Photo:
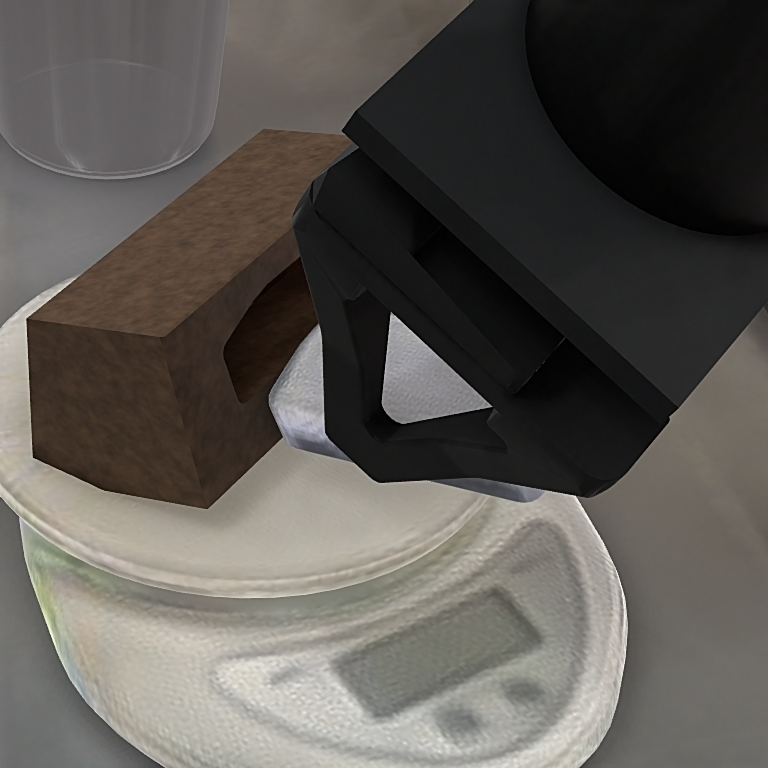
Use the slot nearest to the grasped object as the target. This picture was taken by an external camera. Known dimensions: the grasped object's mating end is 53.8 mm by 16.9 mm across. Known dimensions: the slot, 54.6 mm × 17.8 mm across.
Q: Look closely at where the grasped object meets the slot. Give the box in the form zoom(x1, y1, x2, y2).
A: zoom(130, 90, 580, 540)
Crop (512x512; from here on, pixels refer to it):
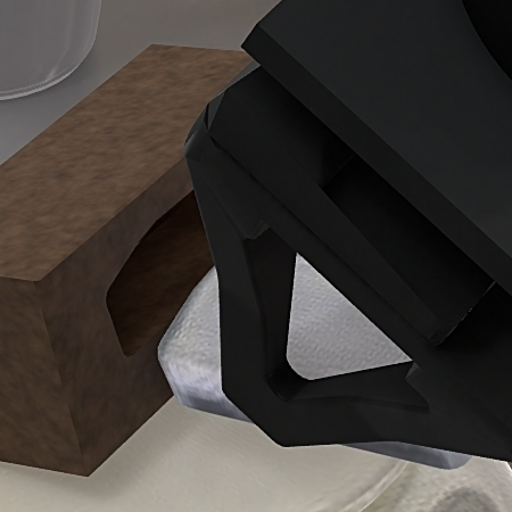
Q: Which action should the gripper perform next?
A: Tilt the grasped object's back end 4 degrees up in the image and 3 degrees farther from the camera, pivoting on its leading end. Twist it 7 degrees clockwise, as seen from its back end. Shift the grasped object 6 mm up in the image and 8 mm closer to the camera. Then slide it straight in.
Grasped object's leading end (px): x=245, y=278
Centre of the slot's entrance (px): x=200, y=237
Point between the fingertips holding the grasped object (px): x=343, y=309
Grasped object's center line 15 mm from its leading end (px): x=315, y=293
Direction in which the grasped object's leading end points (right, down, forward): [-0.79, -0.18, 0.59]
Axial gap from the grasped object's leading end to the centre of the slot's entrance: 5 mm
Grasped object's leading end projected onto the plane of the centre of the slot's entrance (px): x=222, y=275
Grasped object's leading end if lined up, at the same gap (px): x=223, y=240
